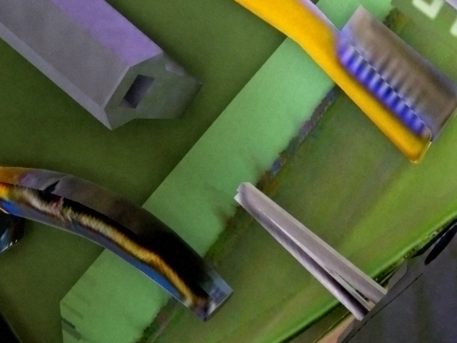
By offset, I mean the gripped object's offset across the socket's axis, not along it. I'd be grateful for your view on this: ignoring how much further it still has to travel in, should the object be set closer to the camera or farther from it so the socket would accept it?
farther
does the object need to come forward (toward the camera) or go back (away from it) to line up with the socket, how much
back, 9.6 mm
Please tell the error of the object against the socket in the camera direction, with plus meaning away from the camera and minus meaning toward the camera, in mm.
-9.6 mm
